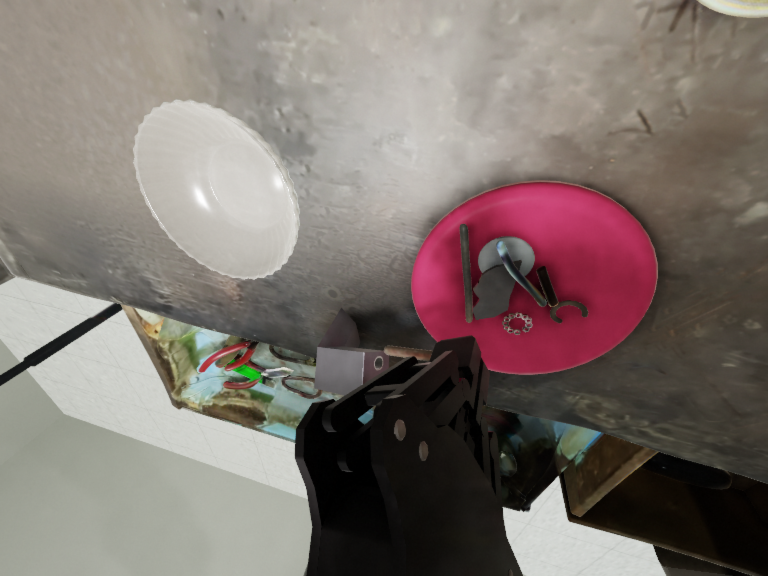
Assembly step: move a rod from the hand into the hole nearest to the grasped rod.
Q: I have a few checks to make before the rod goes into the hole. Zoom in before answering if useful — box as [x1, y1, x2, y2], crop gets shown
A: [340, 300, 440, 400]
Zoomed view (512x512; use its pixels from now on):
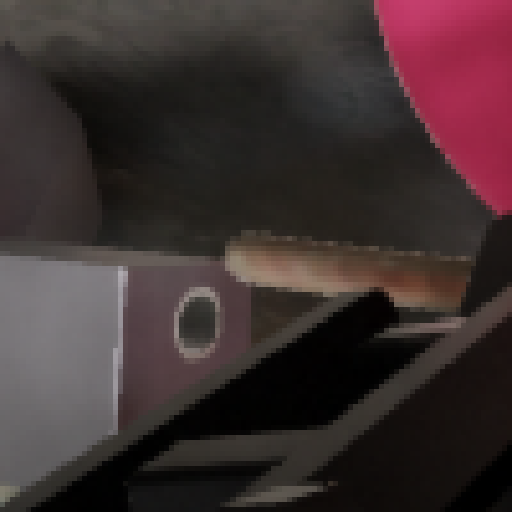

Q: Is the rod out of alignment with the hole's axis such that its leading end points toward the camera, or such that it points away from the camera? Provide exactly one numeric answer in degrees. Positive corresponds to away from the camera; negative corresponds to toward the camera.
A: 8

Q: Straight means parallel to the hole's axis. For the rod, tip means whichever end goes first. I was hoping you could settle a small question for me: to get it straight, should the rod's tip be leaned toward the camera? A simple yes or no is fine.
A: Yes

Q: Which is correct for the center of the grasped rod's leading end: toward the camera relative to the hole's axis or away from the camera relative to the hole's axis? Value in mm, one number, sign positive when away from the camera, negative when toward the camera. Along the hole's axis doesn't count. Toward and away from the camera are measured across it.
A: -8.7

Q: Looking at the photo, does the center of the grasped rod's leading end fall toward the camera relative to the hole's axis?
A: Yes

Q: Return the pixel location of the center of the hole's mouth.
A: [198, 323]

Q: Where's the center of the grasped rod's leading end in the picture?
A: [231, 255]

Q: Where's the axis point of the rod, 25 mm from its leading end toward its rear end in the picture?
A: [420, 279]

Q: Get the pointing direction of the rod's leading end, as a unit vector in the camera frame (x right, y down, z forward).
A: [-0.70, 0.05, 0.71]

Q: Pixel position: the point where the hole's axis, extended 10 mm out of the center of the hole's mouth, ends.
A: [271, 334]

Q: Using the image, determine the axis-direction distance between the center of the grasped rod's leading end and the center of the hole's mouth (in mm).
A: 10.0 mm

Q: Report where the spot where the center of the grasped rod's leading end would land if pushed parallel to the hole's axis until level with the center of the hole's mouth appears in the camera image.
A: [157, 247]

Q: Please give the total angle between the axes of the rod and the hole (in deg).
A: 8°
